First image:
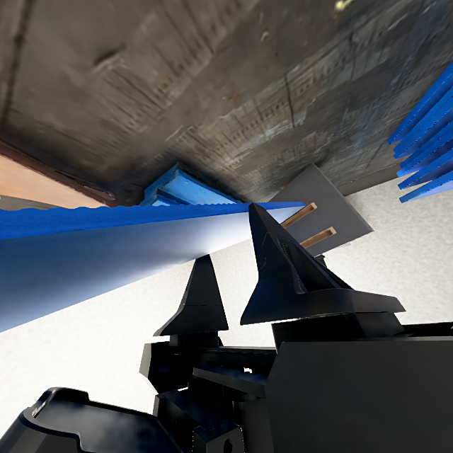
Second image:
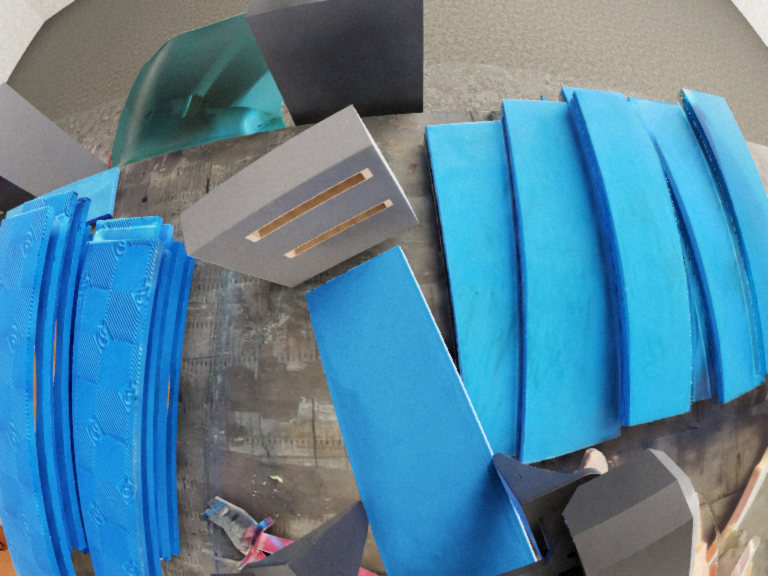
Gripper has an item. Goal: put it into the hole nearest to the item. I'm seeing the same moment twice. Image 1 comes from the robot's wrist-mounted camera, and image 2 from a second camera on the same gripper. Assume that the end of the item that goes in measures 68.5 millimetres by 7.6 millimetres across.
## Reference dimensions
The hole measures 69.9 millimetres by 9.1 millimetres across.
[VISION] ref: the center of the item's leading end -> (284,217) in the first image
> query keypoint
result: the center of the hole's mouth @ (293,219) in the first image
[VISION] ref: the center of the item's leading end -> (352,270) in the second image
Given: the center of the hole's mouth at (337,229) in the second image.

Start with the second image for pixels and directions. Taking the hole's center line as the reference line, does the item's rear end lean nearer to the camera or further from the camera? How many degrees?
nearer, 10°
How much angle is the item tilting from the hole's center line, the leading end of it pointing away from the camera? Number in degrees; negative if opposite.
10
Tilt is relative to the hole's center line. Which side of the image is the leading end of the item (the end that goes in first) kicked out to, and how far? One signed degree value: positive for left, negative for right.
-3°
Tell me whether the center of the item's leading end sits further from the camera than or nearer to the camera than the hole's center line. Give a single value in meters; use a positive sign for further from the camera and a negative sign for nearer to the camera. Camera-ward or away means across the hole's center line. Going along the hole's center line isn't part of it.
0.0019
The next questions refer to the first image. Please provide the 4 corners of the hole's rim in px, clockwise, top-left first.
(275,228), (310,204), (314,208), (278,232)
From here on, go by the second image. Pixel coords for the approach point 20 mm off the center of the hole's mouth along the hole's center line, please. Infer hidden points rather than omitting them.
(347,256)
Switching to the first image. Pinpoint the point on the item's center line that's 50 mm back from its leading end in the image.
(269,221)
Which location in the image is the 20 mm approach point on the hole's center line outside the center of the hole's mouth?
(287,219)
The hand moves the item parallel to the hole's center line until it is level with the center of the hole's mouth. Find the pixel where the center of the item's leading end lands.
(293,218)
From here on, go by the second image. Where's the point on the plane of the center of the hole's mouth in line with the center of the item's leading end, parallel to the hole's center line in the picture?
(336,231)
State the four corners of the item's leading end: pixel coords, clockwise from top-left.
(304,291), (398,244), (402,249), (310,294)
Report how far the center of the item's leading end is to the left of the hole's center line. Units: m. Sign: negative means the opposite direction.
0.0006
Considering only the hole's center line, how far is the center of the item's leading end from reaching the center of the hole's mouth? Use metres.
0.0292 m
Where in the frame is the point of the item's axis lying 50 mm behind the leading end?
(377,343)
